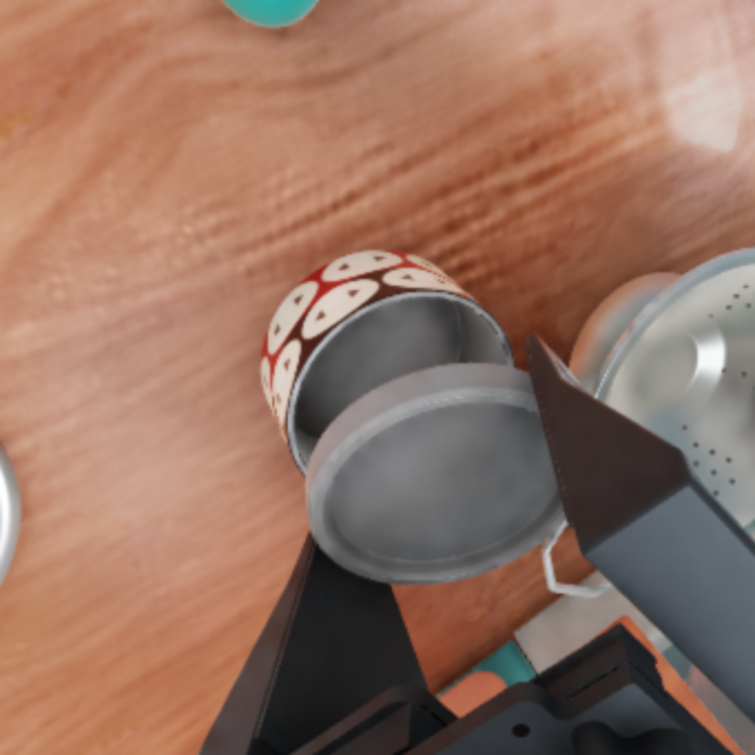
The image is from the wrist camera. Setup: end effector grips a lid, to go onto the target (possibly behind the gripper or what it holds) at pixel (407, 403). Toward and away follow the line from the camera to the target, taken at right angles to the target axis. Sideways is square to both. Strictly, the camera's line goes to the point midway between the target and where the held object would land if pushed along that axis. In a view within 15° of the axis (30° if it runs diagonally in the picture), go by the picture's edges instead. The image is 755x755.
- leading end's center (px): (445, 466)
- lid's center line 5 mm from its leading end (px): (450, 482)
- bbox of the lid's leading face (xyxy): [305, 360, 578, 554]
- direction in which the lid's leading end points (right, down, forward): [-0.21, -0.54, 0.81]
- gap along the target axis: 19.3 mm
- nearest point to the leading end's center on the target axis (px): (437, 443)
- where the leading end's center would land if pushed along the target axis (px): (416, 425)

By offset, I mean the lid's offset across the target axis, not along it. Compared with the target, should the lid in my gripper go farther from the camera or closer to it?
It should go closer to the camera.

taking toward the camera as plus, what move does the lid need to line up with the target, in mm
+7.3 mm

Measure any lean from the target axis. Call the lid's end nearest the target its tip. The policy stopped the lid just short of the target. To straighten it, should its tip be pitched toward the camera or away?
Its tip should be pitched away from the camera.

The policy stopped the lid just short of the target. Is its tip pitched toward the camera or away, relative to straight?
Its tip is pitched toward the camera.

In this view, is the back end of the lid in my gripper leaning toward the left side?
Yes

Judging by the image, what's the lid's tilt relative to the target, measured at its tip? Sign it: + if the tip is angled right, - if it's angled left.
17°
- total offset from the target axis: 7.5 mm
